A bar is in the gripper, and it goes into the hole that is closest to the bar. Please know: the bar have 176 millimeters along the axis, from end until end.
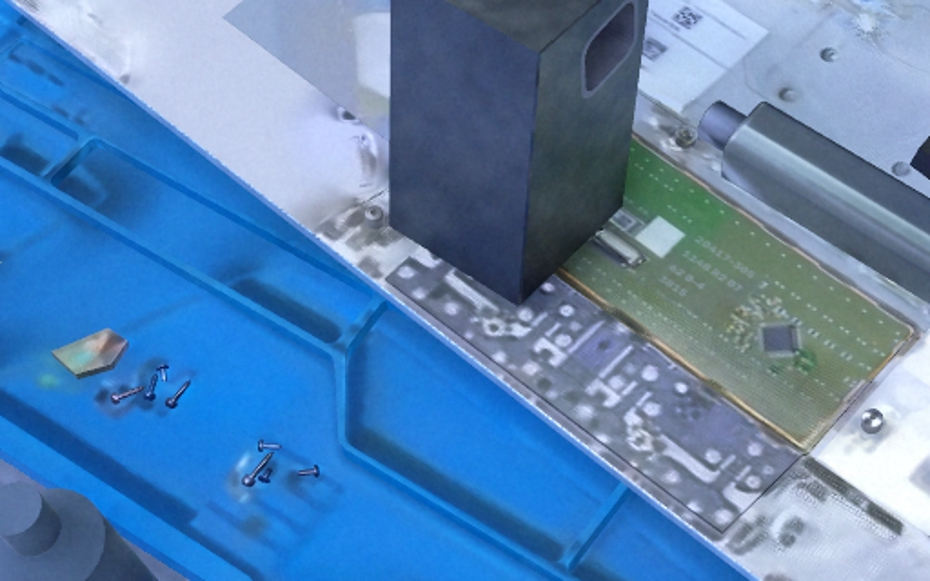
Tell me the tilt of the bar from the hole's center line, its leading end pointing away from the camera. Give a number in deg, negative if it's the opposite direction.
-1
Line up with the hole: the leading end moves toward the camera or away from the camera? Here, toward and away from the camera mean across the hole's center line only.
toward
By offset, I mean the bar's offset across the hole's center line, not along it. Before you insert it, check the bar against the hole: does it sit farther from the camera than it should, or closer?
Farther
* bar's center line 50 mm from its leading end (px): (894, 230)
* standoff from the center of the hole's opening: 26 mm
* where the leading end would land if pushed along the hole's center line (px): (615, 66)
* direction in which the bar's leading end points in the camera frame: [-0.77, -0.52, 0.37]
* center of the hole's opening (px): (609, 47)
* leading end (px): (708, 118)
